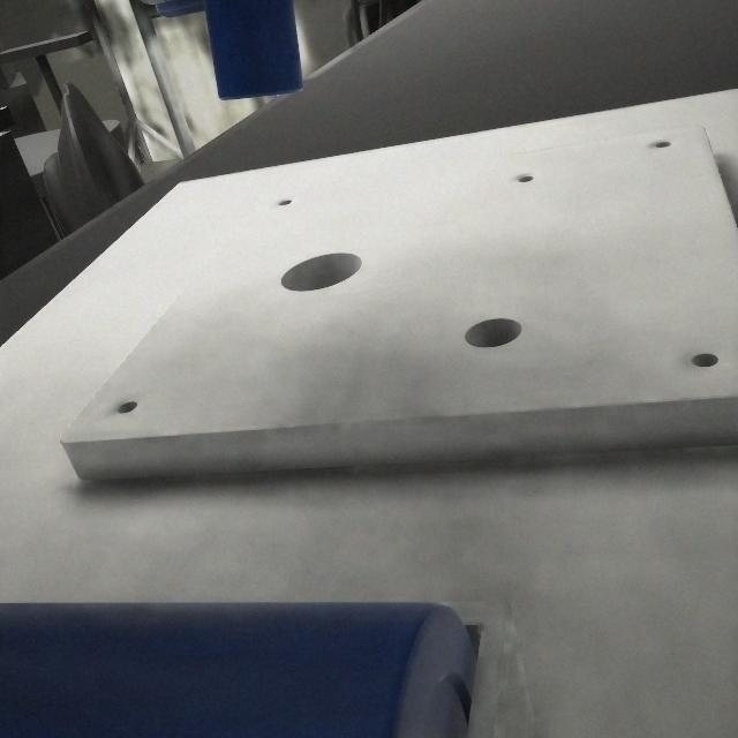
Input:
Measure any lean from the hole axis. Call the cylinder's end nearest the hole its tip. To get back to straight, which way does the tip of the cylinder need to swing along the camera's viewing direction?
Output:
Away from the camera

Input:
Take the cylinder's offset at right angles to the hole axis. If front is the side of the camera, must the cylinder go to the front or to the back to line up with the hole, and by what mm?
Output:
To the front, 2 mm.

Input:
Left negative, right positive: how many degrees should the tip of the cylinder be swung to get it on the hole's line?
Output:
9°

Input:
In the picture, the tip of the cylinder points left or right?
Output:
left

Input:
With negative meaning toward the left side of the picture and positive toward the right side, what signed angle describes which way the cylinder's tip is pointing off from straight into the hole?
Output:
-9°

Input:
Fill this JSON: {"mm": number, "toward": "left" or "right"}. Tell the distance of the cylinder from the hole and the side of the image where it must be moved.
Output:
{"mm": 2, "toward": "right"}
